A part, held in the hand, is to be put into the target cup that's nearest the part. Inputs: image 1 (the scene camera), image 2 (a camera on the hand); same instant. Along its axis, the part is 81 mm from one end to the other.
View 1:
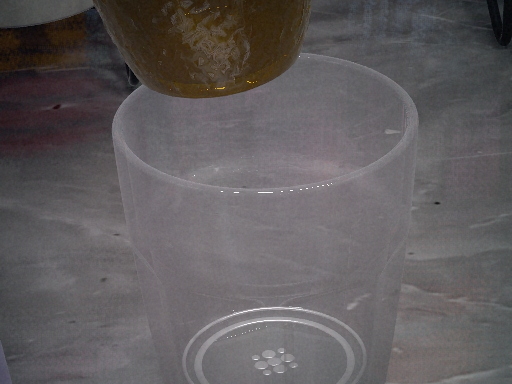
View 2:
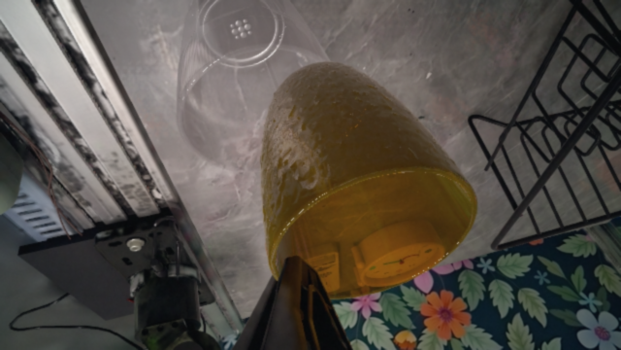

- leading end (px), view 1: [218, 56]
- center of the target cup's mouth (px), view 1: [264, 116]
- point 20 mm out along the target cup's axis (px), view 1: [262, 50]
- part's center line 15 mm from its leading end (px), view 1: [210, 9]
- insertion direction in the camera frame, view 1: [0.04, 0.87, 0.50]
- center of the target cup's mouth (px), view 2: [265, 119]
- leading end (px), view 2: [320, 106]
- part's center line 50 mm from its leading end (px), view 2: [349, 180]
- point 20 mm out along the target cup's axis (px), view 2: [273, 148]
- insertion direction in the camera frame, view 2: [-0.25, -0.77, 0.59]
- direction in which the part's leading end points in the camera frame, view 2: [-0.22, -0.70, 0.68]
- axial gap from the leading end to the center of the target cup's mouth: 6.9 mm
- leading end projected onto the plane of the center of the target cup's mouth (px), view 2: [316, 97]
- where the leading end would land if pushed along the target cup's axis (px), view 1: [219, 78]

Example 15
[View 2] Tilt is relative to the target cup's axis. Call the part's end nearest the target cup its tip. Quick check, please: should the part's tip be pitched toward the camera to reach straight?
Yes

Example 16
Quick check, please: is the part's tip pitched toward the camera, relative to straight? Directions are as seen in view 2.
No

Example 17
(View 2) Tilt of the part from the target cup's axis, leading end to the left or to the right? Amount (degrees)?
right, 1 degree

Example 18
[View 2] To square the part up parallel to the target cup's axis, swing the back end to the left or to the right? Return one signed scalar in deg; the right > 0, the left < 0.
1

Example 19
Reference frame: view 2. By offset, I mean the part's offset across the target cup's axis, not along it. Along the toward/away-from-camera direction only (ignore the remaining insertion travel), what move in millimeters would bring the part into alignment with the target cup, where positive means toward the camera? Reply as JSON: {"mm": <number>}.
{"mm": -3.1}
